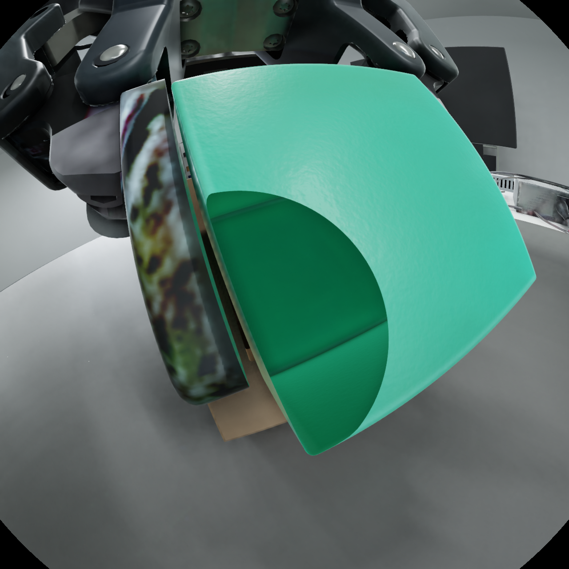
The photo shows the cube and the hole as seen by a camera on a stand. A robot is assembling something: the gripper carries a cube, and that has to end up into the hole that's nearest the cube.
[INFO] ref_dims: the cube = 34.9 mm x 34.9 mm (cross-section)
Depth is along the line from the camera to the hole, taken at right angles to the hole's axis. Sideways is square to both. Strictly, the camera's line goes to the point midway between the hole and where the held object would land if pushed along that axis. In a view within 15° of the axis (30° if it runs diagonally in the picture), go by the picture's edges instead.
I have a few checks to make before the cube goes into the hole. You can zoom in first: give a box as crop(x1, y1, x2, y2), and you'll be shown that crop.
crop(110, 160, 430, 480)
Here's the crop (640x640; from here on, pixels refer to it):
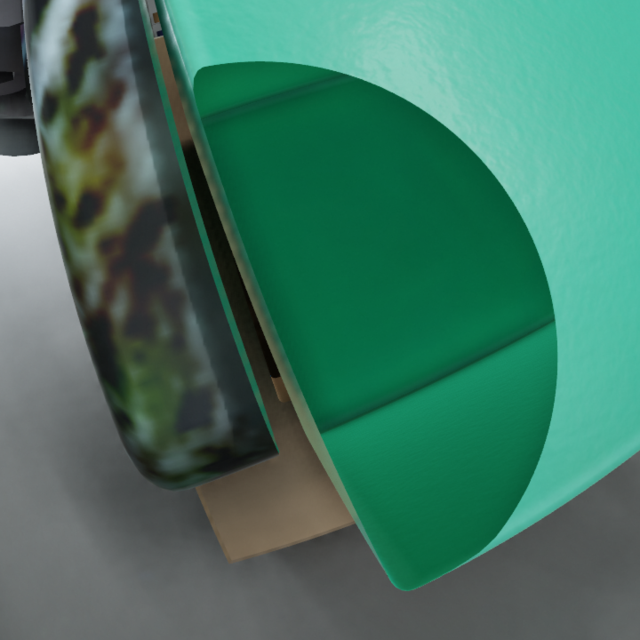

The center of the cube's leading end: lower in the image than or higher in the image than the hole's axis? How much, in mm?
lower, 2.0 mm

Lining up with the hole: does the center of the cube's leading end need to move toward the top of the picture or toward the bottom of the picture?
up

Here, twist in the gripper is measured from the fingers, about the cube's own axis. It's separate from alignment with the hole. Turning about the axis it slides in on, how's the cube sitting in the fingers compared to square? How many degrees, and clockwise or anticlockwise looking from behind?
2 degrees anticlockwise

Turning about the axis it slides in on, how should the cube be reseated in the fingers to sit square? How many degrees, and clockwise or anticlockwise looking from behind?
2 degrees clockwise

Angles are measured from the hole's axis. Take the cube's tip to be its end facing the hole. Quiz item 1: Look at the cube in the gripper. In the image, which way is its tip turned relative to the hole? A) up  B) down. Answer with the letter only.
B

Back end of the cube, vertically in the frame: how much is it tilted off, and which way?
6°, up

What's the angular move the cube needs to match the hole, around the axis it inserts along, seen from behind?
4 degrees clockwise

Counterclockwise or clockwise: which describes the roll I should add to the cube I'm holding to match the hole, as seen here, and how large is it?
Clockwise, 4°.

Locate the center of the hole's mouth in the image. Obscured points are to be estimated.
(382, 203)

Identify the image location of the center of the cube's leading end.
(397, 215)

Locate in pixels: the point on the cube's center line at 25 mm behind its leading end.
(500, 107)

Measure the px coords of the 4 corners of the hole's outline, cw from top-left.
(190, 98), (463, 42), (550, 301), (280, 403)

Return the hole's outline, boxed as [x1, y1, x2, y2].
[190, 42, 550, 403]

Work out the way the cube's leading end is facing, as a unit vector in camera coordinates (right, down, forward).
[-0.17, 0.21, 0.96]

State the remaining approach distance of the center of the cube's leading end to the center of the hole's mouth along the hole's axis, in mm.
4.3 mm

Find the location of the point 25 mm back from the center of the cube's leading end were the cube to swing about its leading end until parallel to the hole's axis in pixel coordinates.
(518, 151)

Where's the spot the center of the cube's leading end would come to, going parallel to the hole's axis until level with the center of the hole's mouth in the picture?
(386, 221)
